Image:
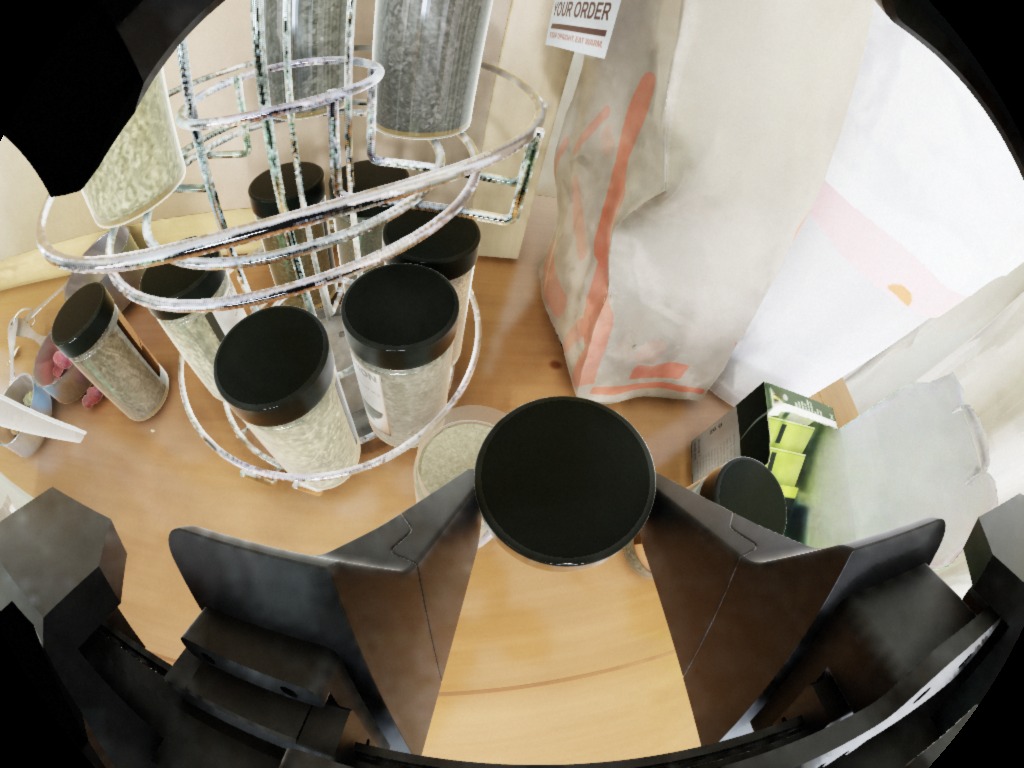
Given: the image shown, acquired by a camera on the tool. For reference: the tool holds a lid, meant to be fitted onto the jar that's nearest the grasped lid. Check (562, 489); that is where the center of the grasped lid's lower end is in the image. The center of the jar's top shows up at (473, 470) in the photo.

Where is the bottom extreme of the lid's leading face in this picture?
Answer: (566, 572)

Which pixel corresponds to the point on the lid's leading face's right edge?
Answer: (643, 484)

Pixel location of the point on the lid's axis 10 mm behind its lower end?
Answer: (566, 476)

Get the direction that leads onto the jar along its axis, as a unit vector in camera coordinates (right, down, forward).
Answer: [-0.20, 0.52, 0.83]

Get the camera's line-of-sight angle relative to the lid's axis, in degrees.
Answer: 20

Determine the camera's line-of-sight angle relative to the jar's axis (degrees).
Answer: 20

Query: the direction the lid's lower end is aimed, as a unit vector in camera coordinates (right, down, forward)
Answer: [0.02, 0.56, 0.83]

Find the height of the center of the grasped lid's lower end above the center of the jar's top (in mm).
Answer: 38

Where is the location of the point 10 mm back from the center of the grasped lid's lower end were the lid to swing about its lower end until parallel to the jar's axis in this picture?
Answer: (575, 478)

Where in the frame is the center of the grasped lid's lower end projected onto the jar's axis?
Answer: (488, 425)

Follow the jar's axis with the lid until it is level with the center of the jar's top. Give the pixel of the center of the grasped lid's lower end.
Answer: (528, 519)

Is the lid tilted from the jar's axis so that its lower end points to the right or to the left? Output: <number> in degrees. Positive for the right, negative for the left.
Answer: 13

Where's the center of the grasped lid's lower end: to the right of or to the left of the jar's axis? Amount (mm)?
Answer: 20 mm right

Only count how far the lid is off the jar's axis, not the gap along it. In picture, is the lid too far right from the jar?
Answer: Yes

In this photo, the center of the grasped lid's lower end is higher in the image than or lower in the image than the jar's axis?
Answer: lower

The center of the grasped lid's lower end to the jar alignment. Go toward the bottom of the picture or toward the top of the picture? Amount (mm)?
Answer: 17 mm up
